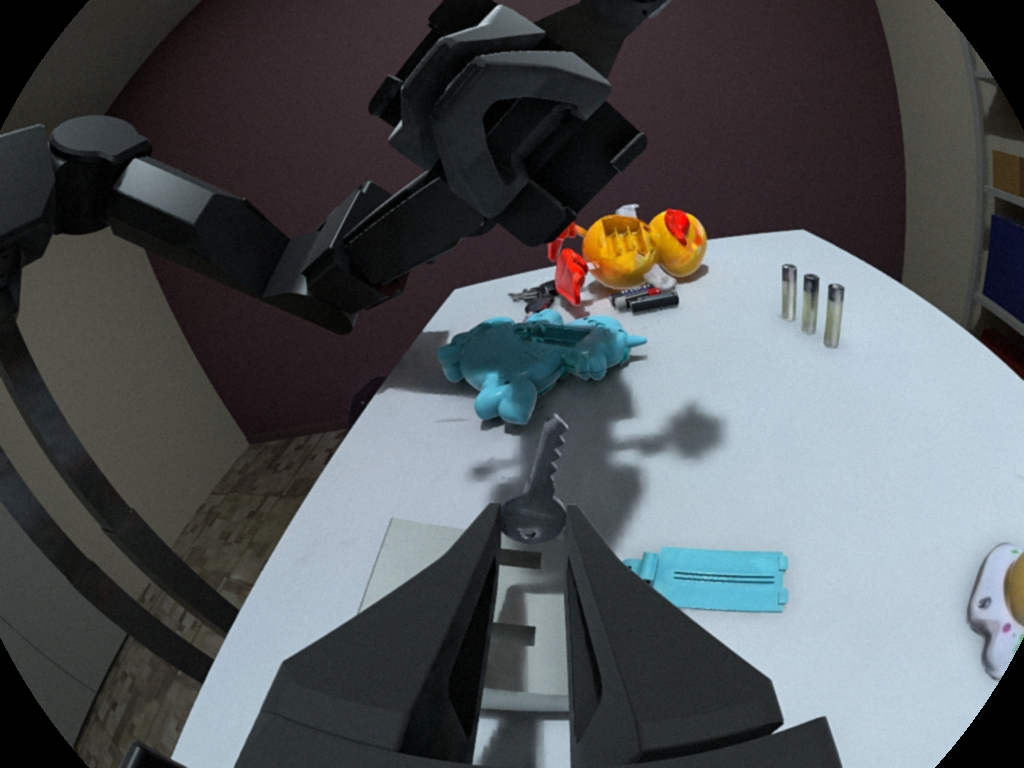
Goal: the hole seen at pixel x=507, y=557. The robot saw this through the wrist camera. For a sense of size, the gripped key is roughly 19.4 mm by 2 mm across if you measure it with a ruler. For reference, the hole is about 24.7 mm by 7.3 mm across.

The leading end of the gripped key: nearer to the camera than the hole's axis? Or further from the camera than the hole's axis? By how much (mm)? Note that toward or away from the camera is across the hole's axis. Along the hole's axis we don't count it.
Nearer, 10.0 mm

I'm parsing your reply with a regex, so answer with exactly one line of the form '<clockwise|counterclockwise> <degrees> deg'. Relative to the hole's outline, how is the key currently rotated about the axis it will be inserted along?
counterclockwise 2 deg

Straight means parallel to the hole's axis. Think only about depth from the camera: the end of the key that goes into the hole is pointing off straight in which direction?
Toward the camera

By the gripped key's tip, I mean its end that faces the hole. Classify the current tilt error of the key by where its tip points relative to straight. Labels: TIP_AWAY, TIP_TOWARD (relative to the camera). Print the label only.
TIP_TOWARD

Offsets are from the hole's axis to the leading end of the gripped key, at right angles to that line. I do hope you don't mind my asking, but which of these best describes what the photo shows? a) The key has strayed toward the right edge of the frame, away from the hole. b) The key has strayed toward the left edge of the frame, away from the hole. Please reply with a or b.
a

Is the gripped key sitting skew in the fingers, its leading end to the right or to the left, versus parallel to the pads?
Left

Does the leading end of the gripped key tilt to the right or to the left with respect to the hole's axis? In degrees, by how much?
Left, 6°
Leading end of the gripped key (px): [525, 541]
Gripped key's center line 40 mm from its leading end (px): [555, 423]
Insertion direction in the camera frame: [-0.04, 0.81, 0.58]
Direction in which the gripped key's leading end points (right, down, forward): [-0.16, 0.91, 0.37]
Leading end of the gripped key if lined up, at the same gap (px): [511, 512]
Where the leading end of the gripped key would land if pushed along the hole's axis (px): [519, 582]
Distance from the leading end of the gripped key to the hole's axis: 11.3 mm
